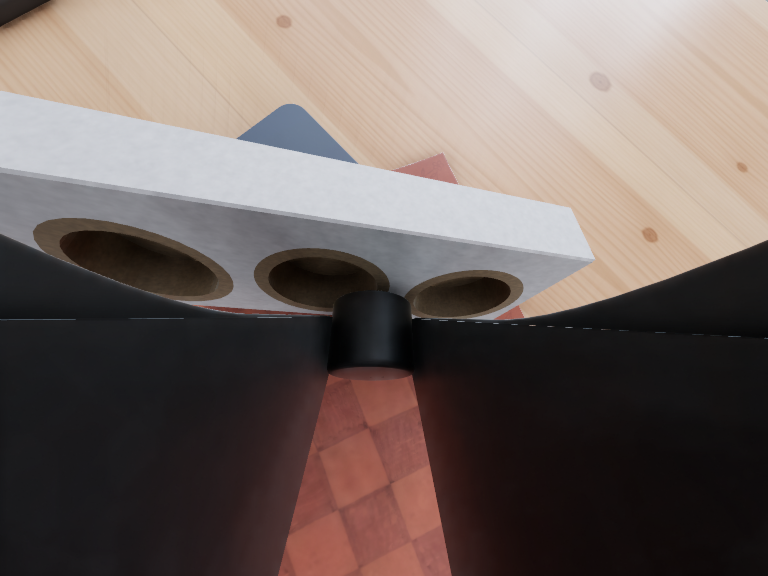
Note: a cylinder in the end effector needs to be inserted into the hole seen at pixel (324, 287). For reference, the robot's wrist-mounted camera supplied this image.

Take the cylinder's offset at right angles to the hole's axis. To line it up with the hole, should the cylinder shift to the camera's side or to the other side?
the camera's side
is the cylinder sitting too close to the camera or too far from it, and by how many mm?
too far from the camera, 11.3 mm
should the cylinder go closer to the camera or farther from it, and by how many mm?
closer to the camera, 11.3 mm
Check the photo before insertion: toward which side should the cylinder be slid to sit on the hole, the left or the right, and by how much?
The left, 16.8 mm
